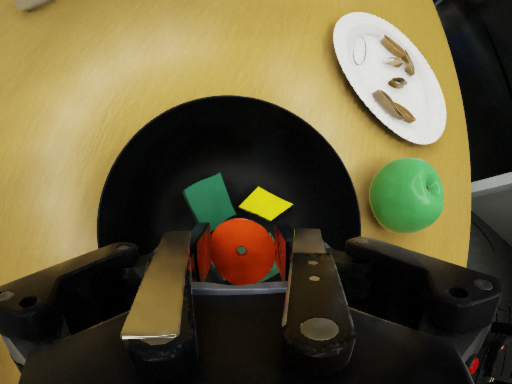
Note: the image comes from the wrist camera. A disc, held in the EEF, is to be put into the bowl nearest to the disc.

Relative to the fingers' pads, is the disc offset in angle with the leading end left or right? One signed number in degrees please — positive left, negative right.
-1

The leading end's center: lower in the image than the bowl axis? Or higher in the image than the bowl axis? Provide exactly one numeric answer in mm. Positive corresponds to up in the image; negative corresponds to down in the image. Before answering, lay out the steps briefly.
Leading end at [242, 251], bowl at [242, 225]
Gap along the axis ≈ 7.6 mm
Pushed straight in, it lands at [240, 250]
Its miss has a component of 24.8 px down in the image
Scale that way ≈ 1.73 px/mm
Offset = 24.8 / 1.73 = 14.3 mm
Final answer: -14.3

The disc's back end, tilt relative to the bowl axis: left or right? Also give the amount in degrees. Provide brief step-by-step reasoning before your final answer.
Leading end at [242, 251]
10 mm back along its center line: [242, 257]
If it were straight, that would be at [247, 252]
The difference has a component of 4.5 px left
At about 1.92 px/mm, that's 4.5 / 1.92 = 2.3 mm
Its back end leans asin(2.3 / 10) = 13° that way, so its leading end points right
Final answer: Left, 13 degrees

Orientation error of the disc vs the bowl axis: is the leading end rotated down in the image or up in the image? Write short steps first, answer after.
Leading end at [242, 251]
10 mm back along its center line: [242, 257]
If it were straight, that would be at [247, 252]
The difference has a component of 5.0 px down in the image
At about 1.95 px/mm, that's 5.0 / 1.95 = 2.6 mm
Its back end leans asin(2.6 / 10) = 15° that way, so its leading end points up in the image
Final answer: Up

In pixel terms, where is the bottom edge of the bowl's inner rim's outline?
[243, 360]

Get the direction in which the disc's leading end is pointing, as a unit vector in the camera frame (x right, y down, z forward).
[-0.03, -0.08, 1.00]
